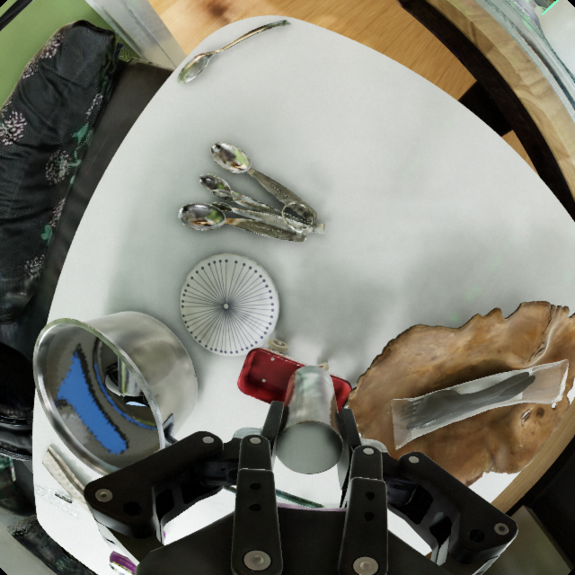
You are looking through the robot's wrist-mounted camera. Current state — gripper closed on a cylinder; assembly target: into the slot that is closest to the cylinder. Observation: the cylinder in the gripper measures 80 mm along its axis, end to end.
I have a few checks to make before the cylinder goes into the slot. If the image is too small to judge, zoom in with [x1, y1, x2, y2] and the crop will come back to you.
[190, 250, 470, 530]
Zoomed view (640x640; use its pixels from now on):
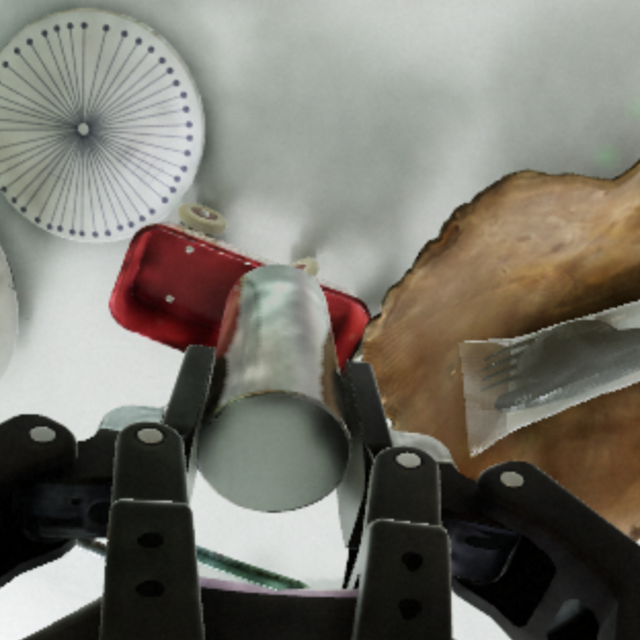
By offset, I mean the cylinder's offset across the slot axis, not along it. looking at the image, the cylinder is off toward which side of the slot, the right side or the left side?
the right side
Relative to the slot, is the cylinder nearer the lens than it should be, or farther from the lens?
Nearer
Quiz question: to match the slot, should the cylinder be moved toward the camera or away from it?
Away from it
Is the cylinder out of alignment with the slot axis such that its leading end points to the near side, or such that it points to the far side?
far side
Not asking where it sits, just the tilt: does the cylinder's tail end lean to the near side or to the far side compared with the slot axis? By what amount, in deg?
near side, 2.9 degrees
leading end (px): (276, 310)
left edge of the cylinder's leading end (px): (225, 306)
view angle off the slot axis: 26.2 degrees
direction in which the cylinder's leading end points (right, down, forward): [0.08, -0.04, 1.00]
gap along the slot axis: 37.7 mm
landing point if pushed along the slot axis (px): (277, 268)
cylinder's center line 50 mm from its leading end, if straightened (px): (274, 395)
